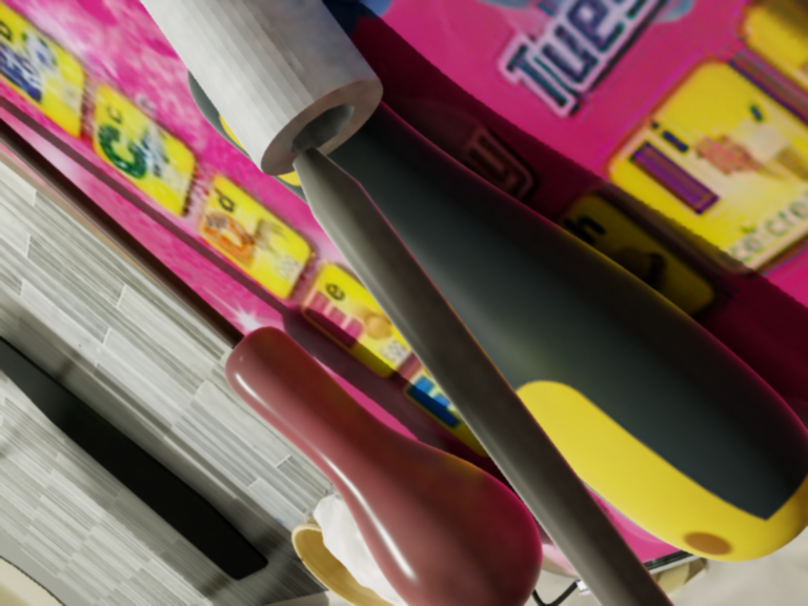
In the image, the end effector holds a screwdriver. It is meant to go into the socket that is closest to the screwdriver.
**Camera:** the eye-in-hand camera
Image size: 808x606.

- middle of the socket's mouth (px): (322, 129)
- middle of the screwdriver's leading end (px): (304, 155)
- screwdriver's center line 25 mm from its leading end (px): (436, 335)
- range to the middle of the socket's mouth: 10.4 cm
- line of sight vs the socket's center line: 70.5 degrees
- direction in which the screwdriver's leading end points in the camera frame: [-0.59, -0.80, 0.07]
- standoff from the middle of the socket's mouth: 1 mm
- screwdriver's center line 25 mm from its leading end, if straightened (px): (433, 336)
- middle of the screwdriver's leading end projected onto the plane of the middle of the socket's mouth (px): (298, 148)
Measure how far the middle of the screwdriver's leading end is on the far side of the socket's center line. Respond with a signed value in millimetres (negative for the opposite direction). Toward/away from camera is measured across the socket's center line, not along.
0
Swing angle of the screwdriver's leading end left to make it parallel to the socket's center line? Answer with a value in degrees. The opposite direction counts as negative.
-0.8
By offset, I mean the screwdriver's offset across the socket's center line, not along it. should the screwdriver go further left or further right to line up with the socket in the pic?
further right
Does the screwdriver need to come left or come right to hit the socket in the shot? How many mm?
Right, 3 mm
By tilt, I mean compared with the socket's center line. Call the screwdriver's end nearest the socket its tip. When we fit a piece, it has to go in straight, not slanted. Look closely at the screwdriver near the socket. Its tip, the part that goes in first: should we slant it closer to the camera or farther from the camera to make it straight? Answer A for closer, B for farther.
B
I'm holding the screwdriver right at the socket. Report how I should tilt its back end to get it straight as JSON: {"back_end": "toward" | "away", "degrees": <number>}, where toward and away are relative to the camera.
{"back_end": "toward", "degrees": 3.6}
